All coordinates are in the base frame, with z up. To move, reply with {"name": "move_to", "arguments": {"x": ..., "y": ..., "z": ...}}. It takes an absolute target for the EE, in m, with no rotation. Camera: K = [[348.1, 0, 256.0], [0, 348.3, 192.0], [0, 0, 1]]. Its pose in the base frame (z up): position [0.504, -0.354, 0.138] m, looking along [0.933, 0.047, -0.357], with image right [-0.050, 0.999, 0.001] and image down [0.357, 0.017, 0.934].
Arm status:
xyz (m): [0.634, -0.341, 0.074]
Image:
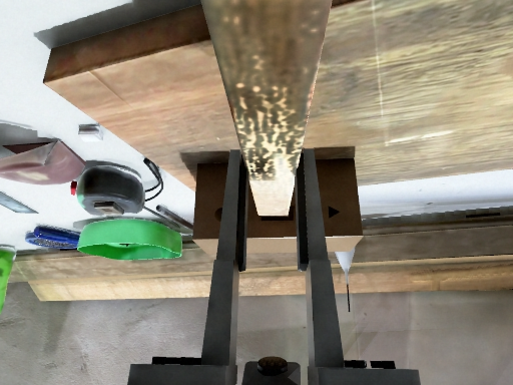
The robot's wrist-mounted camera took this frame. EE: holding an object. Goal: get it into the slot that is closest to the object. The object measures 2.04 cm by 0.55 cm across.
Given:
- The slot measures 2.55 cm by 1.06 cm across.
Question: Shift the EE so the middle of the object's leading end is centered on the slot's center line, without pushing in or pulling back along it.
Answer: {"name": "move_to", "arguments": {"x": 0.634, "y": -0.339, "z": 0.074}}
